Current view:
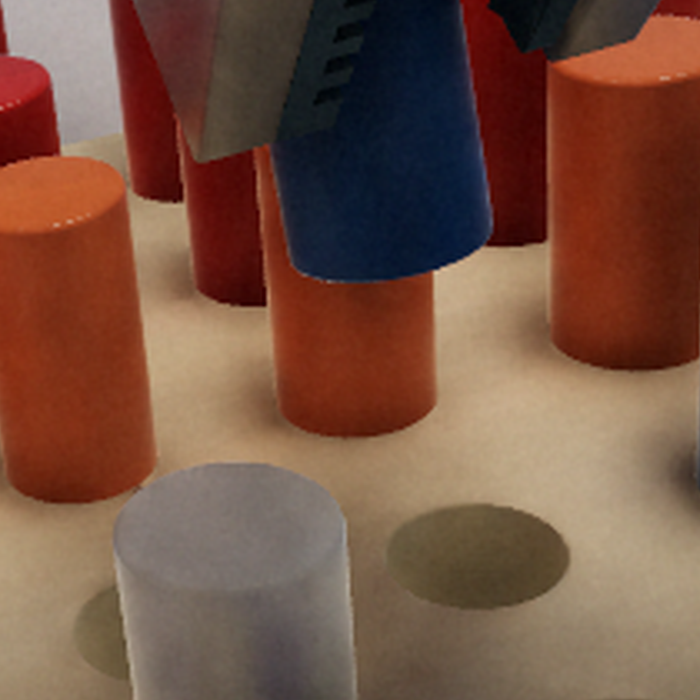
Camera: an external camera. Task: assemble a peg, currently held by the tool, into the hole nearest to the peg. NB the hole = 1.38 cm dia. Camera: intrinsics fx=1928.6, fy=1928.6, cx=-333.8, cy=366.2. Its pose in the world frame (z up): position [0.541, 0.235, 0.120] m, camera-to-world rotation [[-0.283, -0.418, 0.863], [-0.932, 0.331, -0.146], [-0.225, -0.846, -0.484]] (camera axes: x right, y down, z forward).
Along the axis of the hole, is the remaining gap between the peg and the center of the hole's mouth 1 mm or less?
No
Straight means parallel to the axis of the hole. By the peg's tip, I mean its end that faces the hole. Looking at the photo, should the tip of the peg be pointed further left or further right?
It should be pointed further left.
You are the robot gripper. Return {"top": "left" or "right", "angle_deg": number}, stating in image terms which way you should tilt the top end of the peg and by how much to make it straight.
{"top": "right", "angle_deg": 6}
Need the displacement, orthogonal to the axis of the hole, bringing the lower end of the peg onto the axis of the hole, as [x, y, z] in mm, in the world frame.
[-0.7, -5.9, 0.0]
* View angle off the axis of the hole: 53 degrees
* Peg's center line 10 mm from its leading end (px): (369, 120)
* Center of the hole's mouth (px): (475, 553)
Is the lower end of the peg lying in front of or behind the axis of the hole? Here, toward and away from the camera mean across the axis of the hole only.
In front
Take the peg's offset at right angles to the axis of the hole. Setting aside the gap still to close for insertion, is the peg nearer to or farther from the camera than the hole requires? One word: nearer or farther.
nearer
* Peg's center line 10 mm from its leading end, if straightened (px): (384, 126)
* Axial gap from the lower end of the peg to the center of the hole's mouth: 30.5 mm
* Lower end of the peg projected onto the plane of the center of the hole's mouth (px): (406, 573)
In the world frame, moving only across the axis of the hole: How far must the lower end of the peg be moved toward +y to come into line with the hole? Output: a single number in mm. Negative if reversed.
-5.9
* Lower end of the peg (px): (390, 248)
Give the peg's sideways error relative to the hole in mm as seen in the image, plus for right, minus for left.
-5.3 mm
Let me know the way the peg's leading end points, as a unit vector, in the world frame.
[-0.18, 0.00, -0.98]
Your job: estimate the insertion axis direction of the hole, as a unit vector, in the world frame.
[0.00, 0.00, -1.00]
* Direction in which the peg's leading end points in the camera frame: [0.28, 0.91, 0.32]
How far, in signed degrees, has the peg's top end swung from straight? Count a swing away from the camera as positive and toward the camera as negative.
+8°
